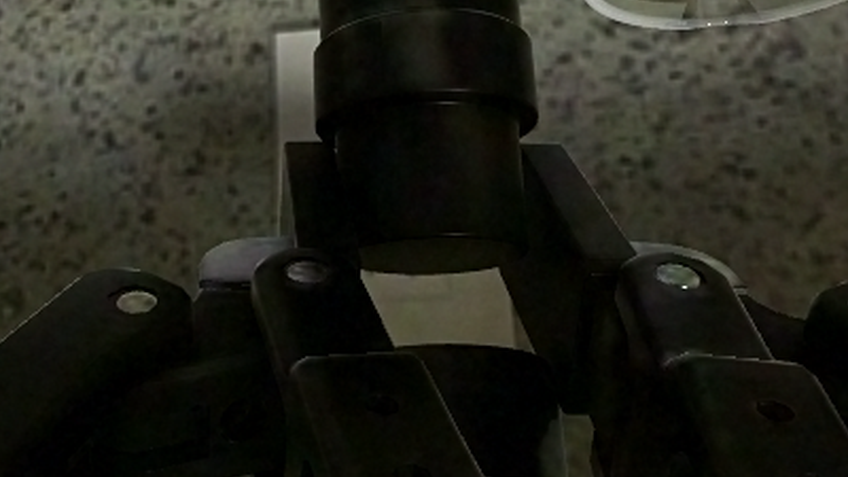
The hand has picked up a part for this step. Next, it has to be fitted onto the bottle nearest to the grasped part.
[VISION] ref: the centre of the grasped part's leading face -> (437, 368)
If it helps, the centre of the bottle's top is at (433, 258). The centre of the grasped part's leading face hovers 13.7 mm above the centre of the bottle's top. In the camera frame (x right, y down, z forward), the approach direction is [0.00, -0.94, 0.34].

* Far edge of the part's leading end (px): (439, 391)
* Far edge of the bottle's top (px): (434, 276)
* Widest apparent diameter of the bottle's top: 191 px
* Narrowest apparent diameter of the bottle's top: 39 px
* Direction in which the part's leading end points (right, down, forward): [0.02, -0.90, 0.43]
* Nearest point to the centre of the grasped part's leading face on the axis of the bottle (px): (439, 363)
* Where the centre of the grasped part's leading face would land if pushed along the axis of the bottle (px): (431, 266)
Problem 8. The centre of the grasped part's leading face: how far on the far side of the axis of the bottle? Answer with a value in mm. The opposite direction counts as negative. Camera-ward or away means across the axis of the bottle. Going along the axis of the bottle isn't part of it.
5.4
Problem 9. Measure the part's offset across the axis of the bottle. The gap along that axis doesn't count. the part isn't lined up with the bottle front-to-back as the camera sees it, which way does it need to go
forward, toward the camera
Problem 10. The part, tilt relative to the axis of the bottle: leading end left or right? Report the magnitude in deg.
0°
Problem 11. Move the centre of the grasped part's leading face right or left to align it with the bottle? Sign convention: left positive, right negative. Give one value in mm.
-0.3
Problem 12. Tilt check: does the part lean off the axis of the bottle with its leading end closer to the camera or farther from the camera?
Farther
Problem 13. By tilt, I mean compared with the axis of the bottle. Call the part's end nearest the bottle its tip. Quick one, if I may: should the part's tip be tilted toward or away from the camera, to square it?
Toward
